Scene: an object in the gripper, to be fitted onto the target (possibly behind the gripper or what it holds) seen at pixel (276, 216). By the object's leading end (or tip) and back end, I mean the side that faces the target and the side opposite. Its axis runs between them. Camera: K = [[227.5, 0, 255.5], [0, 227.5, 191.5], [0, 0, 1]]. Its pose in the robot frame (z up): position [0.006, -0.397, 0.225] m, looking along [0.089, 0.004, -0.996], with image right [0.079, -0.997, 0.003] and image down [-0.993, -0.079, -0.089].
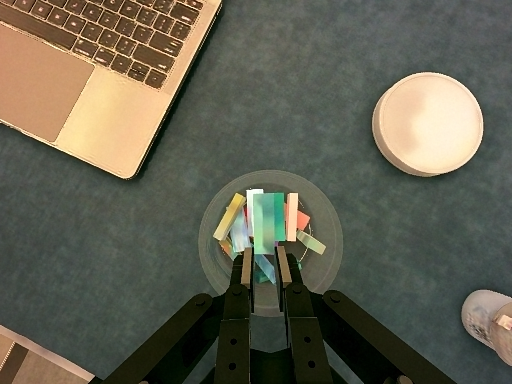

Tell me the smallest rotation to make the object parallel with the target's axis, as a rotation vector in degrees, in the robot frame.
[-2, 3, 0]
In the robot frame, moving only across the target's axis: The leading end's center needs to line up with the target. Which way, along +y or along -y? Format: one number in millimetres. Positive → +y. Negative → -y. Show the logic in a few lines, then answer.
Move right ≈ 12.5 mm, along [0.08, -1.00, 0.00]
Move down in the image ≈ -3.5 mm, along [-1.00, -0.08, 0.00]
y: 12.5 × -1.0 + -3.5 × -0.08 = -12.2 mm
Answer: -12.2
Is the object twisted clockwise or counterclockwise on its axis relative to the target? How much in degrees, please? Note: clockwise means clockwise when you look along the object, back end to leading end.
clockwise, 1°
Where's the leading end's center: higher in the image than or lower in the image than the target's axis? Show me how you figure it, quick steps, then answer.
Leading end at [263, 222], target at [276, 216]
Gap along the axis ≈ 33.6 mm
Pushed straight on, it lands at [262, 220]
Its miss has a component of 4.0 px down in the image
Scale that way ≈ 1.15 px/mm
Offset = 4.0 / 1.15 = 3.5 mm
Answer: lower
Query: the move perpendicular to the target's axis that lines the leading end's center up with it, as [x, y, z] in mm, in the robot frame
[4.5, -12.2, 0.0]
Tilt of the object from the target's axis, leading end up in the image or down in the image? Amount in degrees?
Unclear from this view: somewhere between 10° up and 18° down. I'd look again from closer, or from another side.
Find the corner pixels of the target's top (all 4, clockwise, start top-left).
[267, 192], [284, 192], [285, 241], [268, 241]
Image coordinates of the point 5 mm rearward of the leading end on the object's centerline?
[264, 223]
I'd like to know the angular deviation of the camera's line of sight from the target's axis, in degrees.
5°
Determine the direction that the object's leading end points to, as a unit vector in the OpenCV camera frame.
[-0.03, 0.03, 1.00]
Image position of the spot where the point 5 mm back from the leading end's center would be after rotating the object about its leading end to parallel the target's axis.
[263, 222]
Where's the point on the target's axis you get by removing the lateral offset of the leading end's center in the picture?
[280, 217]
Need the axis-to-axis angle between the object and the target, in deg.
4°
